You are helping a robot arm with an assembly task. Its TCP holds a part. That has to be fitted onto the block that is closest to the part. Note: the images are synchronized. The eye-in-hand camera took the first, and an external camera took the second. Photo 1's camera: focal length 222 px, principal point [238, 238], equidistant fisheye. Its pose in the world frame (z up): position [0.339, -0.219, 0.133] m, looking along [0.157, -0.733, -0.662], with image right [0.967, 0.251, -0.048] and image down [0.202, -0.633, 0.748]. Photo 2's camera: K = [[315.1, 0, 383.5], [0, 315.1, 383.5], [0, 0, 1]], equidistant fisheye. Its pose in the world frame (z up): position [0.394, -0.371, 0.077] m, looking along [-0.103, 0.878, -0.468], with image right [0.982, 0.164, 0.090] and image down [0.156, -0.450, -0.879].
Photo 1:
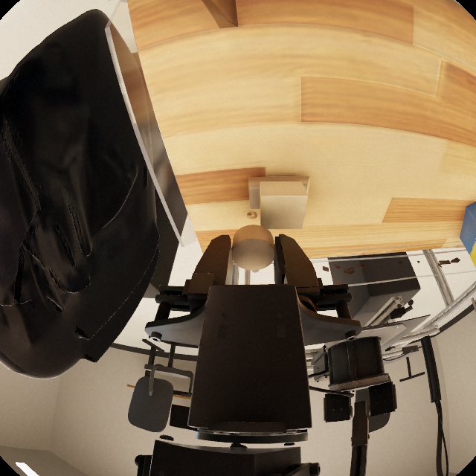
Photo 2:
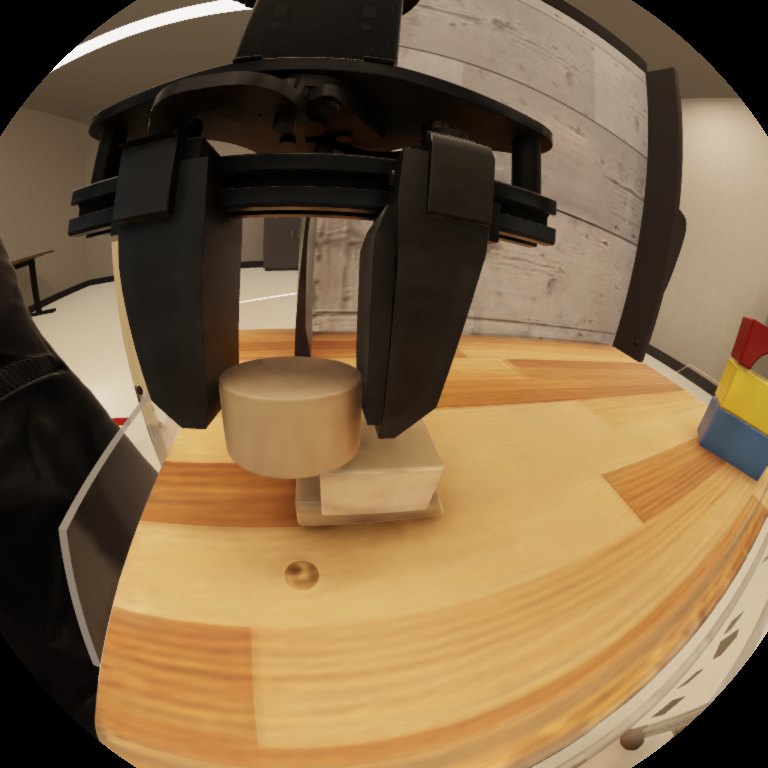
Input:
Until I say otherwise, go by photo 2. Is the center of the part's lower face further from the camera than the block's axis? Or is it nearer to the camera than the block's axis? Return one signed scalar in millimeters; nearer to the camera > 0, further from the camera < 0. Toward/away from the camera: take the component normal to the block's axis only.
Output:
16

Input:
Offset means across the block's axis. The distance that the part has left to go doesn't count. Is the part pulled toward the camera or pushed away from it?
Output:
pulled

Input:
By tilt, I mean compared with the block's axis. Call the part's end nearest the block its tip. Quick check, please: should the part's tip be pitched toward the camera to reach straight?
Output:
No
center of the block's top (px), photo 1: [283, 214]
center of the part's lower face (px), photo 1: [253, 240]
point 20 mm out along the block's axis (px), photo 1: [286, 237]
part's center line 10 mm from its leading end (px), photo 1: [253, 251]
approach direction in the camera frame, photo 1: [0.05, -0.75, 0.66]
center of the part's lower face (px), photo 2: [293, 441]
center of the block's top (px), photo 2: [375, 431]
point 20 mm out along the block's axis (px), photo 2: [382, 362]
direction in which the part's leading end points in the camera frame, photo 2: [-0.07, 0.95, 0.30]
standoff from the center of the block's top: 9 mm
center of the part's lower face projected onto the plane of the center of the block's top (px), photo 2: [296, 474]
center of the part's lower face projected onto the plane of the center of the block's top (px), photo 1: [253, 230]

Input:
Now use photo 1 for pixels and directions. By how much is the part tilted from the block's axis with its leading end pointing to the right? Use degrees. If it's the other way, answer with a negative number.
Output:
-1.3
